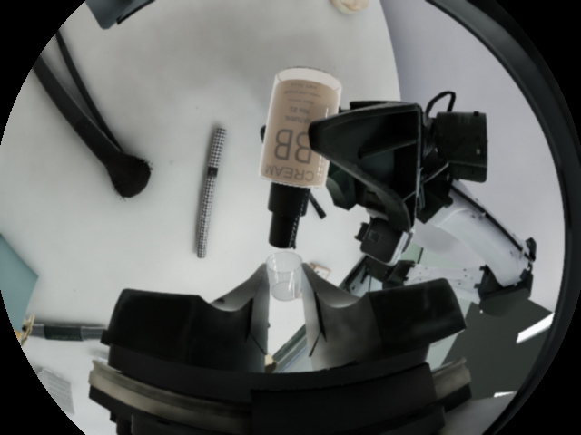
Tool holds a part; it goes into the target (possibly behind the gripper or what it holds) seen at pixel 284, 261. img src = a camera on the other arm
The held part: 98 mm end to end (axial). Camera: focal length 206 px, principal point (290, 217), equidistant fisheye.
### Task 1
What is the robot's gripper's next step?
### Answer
Swing the part's rear end 11 degrees left and 8 degrees to the near side, pivoting on its leading end. Move the part 3 mm to the near side. Then guide it straight in.
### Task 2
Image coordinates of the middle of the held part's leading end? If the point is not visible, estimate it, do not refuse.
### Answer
(281, 243)
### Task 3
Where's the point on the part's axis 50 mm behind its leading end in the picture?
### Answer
(295, 159)
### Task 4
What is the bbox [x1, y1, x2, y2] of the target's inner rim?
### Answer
[266, 251, 301, 272]
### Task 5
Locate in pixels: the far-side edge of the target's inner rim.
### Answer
(283, 251)
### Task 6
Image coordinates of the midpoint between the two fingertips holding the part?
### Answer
(290, 152)
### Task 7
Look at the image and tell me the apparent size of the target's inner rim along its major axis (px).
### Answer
35 px
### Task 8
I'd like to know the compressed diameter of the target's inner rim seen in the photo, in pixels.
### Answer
20 px
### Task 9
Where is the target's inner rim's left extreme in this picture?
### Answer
(266, 262)
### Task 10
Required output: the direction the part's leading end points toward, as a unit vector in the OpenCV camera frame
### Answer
[-0.16, 0.95, 0.27]
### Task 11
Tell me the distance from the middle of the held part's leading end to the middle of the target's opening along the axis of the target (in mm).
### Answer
11 mm
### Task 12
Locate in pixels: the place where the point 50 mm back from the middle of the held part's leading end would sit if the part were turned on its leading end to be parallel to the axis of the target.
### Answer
(277, 159)
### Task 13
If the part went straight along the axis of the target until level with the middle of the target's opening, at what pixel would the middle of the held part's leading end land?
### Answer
(282, 258)
